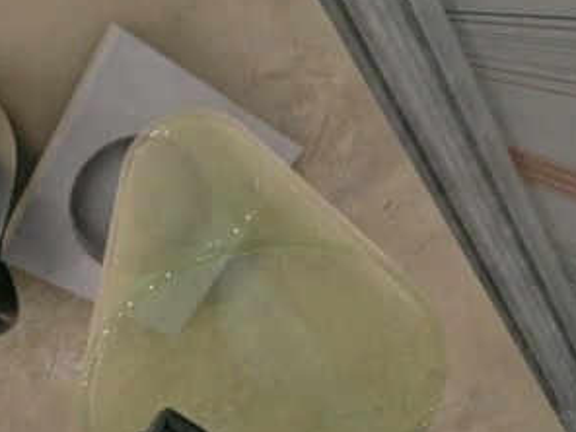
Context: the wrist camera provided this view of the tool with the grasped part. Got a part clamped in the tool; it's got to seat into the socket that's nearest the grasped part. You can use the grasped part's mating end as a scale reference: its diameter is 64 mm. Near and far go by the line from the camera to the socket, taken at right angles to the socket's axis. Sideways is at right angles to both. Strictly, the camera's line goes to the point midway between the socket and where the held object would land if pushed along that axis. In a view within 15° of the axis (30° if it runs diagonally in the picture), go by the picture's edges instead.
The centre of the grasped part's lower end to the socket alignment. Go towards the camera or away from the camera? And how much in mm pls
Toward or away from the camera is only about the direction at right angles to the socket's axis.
6.3 mm away
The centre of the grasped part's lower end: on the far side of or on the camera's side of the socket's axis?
camera's side
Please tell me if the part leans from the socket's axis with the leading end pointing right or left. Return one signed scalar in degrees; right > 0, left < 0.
7
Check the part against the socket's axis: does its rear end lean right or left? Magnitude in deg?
7° left
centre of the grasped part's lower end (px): x=193, y=182
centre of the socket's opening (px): x=142, y=209
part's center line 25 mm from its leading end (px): x=200, y=205
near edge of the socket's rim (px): x=103, y=145
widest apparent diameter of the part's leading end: 147 px
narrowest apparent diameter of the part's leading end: 138 px
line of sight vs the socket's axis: 20°
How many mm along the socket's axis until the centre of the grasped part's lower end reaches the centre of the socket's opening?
Can't tell exactly at this size: roughly 0 to 28 mm. A closer look would settle it.
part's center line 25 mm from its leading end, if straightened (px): x=207, y=200
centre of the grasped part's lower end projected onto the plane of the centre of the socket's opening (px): x=183, y=168
